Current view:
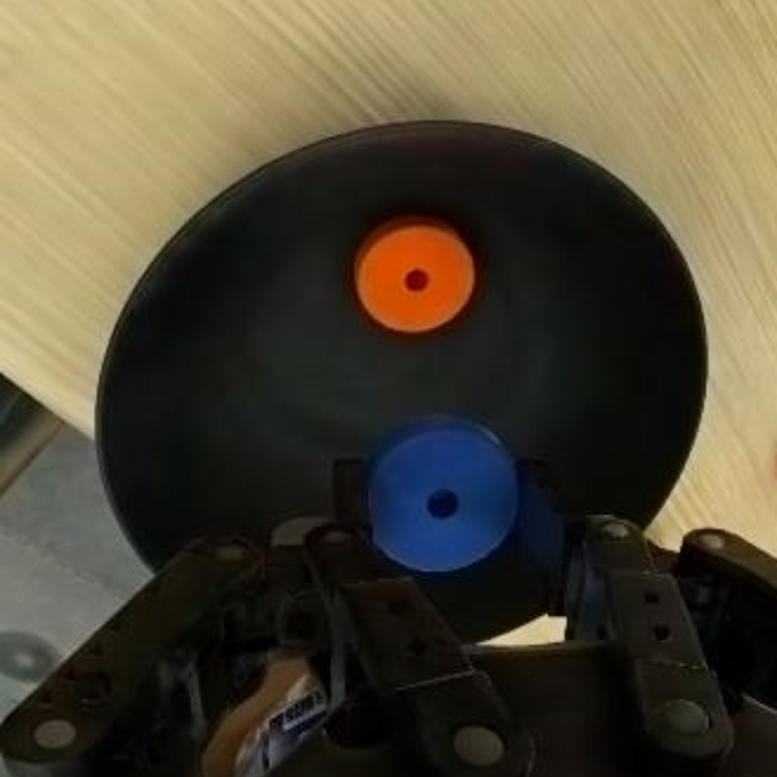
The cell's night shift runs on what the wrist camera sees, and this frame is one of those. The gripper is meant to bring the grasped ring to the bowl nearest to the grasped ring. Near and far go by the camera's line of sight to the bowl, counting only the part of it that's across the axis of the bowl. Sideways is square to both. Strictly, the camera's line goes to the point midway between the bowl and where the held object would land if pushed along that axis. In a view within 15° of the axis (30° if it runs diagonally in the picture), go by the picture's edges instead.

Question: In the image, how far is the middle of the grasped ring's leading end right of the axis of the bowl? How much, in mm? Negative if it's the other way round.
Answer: -0.1
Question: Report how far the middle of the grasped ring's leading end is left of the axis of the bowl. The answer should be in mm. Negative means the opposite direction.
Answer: +0.1
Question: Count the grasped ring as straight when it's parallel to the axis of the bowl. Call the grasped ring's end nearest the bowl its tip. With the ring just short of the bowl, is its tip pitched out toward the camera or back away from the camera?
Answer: Back away from the camera
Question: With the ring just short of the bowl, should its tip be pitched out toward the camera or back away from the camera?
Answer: Out toward the camera
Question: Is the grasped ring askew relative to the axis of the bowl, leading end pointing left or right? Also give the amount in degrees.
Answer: 0°
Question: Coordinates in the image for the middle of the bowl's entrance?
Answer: (424, 452)
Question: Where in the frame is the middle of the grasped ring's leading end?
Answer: (436, 485)
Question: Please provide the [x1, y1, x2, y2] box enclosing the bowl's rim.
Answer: [104, 130, 701, 657]
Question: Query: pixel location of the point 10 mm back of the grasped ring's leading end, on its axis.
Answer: (442, 503)
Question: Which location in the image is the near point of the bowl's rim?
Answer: (303, 153)
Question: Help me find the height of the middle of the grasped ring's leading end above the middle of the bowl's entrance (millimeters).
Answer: 16.3 mm
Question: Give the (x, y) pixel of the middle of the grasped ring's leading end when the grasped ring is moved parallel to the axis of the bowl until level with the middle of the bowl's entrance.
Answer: (421, 448)
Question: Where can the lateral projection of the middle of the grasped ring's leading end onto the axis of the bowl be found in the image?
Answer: (438, 490)
